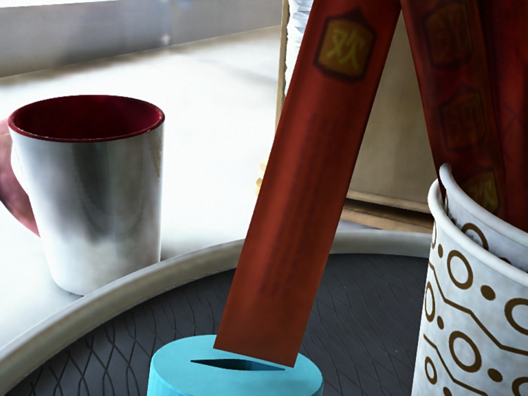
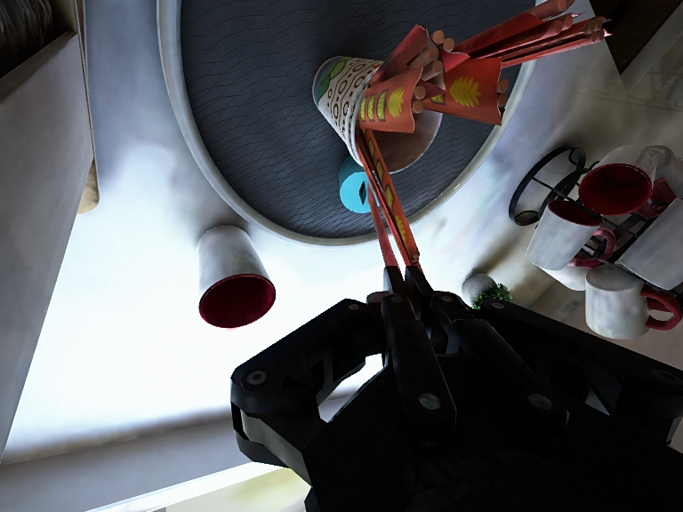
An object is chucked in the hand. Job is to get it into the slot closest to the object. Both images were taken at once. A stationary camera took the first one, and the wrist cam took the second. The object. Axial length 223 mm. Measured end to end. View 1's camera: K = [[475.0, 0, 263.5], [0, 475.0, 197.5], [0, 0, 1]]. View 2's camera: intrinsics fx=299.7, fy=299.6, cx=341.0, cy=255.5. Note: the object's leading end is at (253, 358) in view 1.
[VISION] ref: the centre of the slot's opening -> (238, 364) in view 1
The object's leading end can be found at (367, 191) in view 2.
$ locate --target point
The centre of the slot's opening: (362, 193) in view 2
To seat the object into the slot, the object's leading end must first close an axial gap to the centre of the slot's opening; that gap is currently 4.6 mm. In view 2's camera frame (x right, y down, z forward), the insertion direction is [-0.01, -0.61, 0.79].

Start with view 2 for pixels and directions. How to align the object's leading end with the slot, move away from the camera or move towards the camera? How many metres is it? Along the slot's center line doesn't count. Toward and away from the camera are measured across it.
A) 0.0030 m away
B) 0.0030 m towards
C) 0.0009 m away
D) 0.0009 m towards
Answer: A
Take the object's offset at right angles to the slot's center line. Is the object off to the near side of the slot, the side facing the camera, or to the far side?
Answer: near
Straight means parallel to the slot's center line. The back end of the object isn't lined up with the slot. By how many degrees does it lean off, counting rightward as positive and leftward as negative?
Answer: +2°
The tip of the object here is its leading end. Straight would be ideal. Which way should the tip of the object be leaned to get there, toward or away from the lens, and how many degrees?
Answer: Toward the lens, 9°
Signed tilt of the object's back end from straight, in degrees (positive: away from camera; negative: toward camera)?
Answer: -9°
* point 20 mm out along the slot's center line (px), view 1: (246, 302)
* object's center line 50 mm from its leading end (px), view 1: (300, 200)
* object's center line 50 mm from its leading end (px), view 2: (372, 206)
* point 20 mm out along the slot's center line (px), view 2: (363, 201)
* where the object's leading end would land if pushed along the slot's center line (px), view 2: (367, 190)
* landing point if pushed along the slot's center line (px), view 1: (251, 372)
